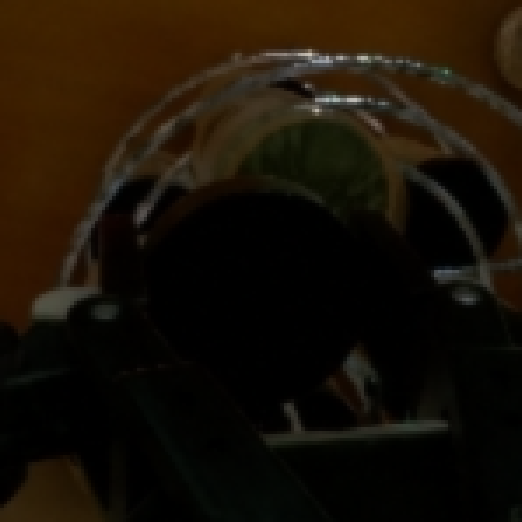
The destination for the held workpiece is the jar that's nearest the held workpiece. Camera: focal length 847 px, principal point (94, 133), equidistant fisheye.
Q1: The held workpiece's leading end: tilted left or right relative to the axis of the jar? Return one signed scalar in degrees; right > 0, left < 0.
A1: -3
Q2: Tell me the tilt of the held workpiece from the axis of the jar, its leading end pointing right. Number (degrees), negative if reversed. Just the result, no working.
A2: -3
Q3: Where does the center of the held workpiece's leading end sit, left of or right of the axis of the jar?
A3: left
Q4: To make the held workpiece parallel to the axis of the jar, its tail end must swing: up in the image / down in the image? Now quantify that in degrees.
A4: up, 4°
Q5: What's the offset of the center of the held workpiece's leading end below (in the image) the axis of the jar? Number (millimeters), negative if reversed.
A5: 12.5
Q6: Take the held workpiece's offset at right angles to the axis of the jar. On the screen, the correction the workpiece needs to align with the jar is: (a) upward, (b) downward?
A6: (a) upward
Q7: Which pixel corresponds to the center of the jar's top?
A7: (307, 202)
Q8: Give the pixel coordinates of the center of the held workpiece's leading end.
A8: (245, 284)
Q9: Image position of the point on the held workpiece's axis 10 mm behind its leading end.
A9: (254, 303)
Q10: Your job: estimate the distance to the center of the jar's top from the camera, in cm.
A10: 18.9 cm
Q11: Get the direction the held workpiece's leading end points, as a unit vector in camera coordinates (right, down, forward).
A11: [0.00, -0.19, 0.98]
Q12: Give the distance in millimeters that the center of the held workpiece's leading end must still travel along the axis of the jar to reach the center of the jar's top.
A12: Can't tell exactly at this size: roughly 10 to 30 mm. A closer look would help.
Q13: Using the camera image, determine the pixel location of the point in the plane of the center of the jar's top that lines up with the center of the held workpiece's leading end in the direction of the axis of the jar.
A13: (235, 257)
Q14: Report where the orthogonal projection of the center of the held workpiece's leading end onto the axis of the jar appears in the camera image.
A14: (327, 222)
